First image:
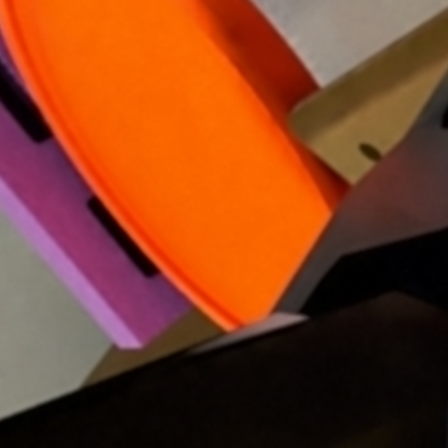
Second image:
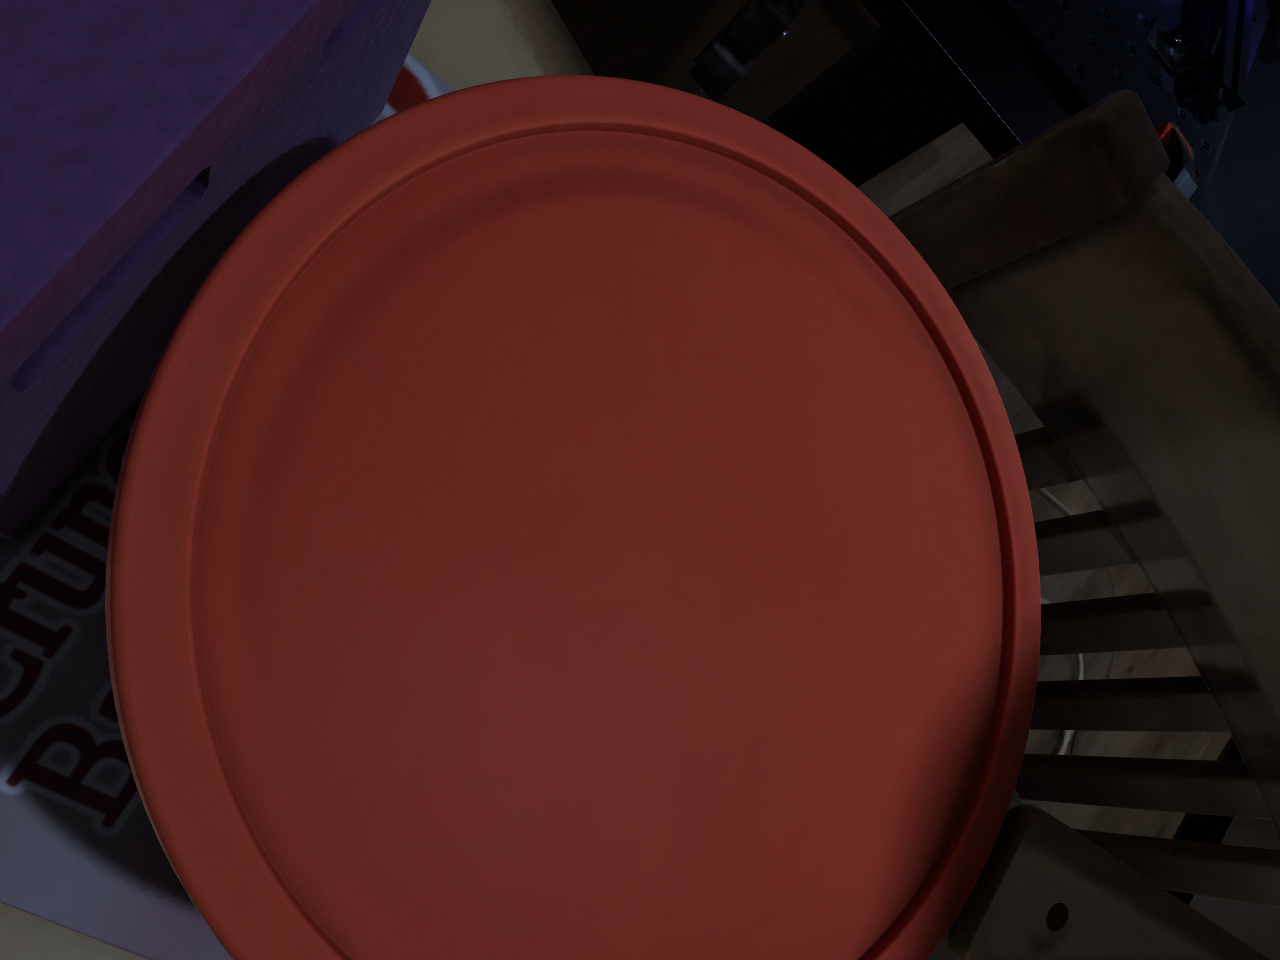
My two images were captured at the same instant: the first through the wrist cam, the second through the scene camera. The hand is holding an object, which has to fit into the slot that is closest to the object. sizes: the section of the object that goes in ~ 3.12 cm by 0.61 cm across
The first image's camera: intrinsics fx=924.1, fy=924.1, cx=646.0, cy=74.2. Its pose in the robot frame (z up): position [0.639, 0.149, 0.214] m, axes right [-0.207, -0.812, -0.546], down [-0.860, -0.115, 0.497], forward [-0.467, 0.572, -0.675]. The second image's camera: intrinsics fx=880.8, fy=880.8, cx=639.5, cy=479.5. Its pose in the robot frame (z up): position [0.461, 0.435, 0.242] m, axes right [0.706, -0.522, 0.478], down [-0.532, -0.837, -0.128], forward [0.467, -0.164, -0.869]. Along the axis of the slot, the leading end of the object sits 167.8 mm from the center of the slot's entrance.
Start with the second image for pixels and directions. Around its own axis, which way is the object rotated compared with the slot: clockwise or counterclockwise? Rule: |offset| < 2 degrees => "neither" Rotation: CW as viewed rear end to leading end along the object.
Counterclockwise
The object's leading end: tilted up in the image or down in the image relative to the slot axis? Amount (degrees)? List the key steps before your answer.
Leading end at (988, 877)
30 mm back along its center line: (1088, 933)
If it were straight, that would be at (1084, 943)
The difference has a component of 10.5 px up in the image
At about 5.25 px/mm, that's 10.5 / 5.25 = 2.0 mm
Its rear end leans asin(2.0 / 30) = 4° that way, so its leading end points down in the image
So: Down, 4 degrees
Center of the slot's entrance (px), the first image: (128, 234)
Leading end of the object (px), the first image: (343, 161)
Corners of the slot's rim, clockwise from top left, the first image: (83, 202), (108, 186), (171, 264), (148, 281)
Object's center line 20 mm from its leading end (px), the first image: (382, 141)
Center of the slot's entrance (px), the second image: (117, 276)
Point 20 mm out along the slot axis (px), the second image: (266, 378)
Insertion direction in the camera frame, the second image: [-0.75, -0.57, -0.33]
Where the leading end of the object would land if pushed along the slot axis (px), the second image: (115, 278)
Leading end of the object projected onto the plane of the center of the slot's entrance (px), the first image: (129, 235)
